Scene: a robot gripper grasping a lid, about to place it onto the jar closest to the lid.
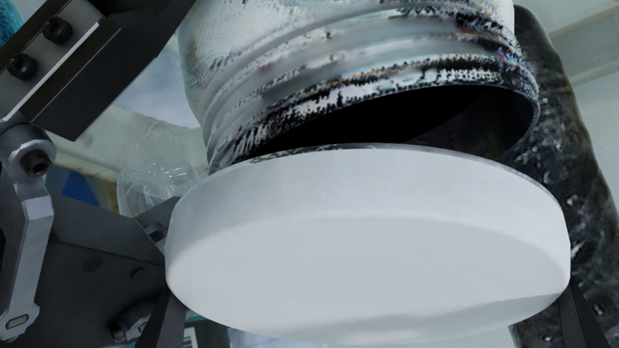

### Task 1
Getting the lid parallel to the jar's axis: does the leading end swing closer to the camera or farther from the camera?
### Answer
closer
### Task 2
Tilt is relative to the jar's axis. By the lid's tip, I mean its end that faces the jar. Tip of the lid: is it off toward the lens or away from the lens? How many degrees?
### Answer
Away from the lens, 12°
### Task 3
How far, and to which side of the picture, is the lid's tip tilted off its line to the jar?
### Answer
13° to the right
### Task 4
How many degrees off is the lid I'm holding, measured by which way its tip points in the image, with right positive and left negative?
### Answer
13°
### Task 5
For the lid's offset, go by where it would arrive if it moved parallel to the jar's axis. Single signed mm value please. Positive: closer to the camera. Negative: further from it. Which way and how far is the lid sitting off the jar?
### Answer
12.3
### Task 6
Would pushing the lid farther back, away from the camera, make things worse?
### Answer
No
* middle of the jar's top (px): (380, 167)
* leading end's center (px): (365, 245)
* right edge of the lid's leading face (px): (562, 234)
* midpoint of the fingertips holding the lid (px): (366, 243)
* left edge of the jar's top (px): (224, 211)
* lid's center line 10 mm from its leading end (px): (365, 287)
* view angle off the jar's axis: 71°
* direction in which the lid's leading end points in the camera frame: [0.01, -0.87, 0.49]
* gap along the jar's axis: 21.5 mm
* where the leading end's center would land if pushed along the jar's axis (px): (342, 161)
